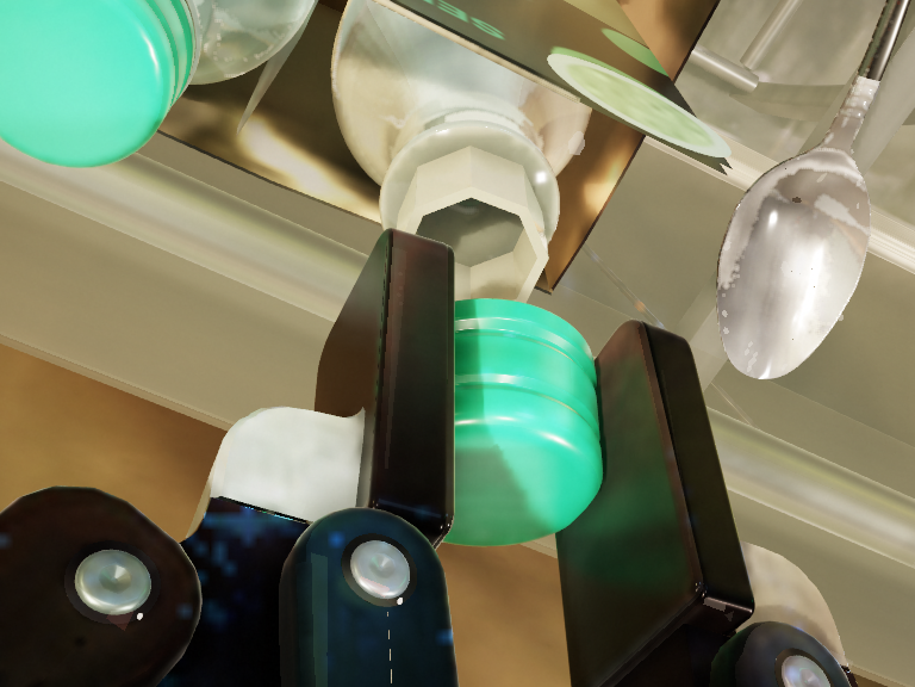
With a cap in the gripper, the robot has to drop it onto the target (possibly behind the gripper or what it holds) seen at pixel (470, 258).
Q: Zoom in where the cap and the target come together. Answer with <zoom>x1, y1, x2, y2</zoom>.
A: <zoom>320, 100, 760, 540</zoom>
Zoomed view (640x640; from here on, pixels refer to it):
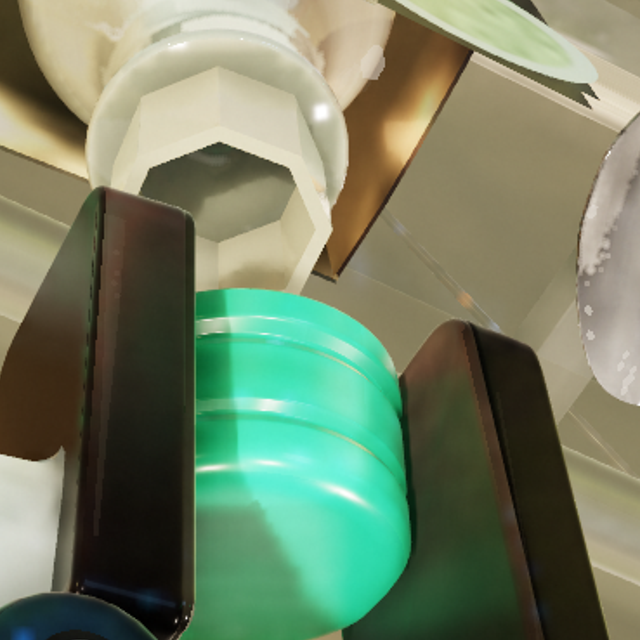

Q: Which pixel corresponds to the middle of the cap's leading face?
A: (239, 389)

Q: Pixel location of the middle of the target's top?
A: (218, 230)

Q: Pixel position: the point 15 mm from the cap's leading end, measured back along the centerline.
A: (236, 548)

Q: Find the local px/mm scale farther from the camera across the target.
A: 9.8

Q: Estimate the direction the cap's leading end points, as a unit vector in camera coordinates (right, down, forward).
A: [0.03, -0.76, 0.65]

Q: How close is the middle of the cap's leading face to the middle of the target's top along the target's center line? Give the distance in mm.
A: 22.0 mm

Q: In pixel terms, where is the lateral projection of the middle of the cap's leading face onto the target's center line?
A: (222, 361)

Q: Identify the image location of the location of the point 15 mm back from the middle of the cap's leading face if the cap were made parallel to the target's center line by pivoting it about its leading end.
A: (244, 505)

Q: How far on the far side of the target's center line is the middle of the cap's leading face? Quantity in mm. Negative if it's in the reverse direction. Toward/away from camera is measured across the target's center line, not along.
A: +2.7

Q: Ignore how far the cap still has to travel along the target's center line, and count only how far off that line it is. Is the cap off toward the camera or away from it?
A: away

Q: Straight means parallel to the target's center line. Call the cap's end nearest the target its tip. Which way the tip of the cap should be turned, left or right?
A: It should be turned to the left.

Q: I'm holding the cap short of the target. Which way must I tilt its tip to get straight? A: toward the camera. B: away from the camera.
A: B

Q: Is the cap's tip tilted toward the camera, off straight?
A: Yes.
